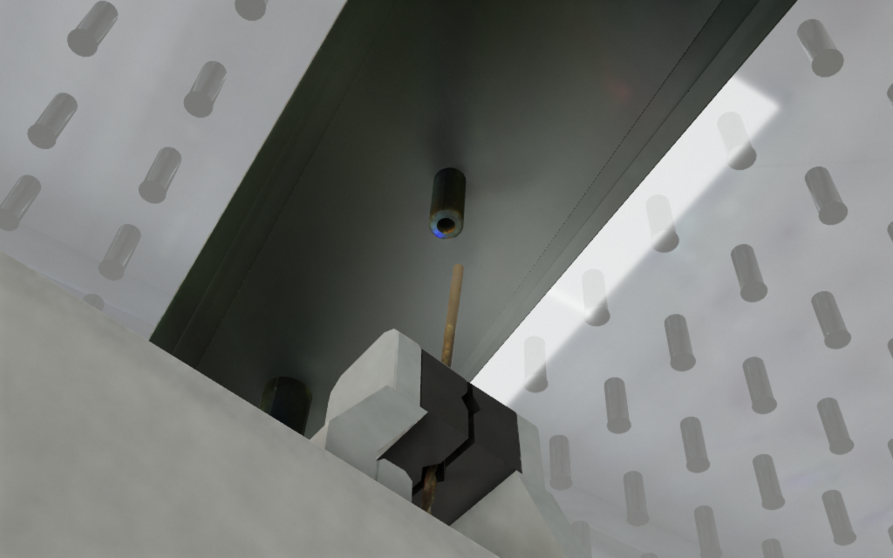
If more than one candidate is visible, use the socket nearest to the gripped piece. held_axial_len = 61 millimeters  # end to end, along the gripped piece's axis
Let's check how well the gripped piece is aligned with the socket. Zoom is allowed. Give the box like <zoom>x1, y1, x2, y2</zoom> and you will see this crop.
<zoom>390, 210, 580, 400</zoom>
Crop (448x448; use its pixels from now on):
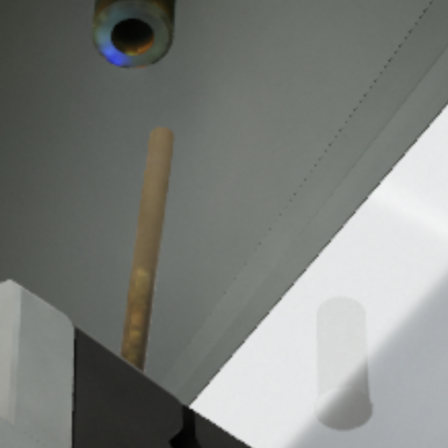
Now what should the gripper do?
Swing the gripped piece's back end 2° right and 2° towards the camera, pivoting on its leading end. Move the gripped piece 3.0 mm left and 2.3 mm towards the camera. Then guide it straight in.
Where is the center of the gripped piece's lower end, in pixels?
[162, 134]
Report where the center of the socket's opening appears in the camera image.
[132, 36]
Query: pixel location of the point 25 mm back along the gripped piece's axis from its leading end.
[134, 345]
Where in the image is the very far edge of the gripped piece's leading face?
[161, 144]
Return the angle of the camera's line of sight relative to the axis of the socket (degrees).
34°
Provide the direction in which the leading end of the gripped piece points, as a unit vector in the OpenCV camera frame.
[0.09, -0.62, 0.78]
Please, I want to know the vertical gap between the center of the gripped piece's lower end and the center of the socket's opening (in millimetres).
10.3 mm
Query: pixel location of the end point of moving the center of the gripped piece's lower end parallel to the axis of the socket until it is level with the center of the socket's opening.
[166, 62]
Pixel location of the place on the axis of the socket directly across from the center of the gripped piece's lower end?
[126, 108]
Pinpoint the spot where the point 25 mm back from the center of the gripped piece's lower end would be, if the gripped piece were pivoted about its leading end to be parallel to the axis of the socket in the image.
[149, 337]
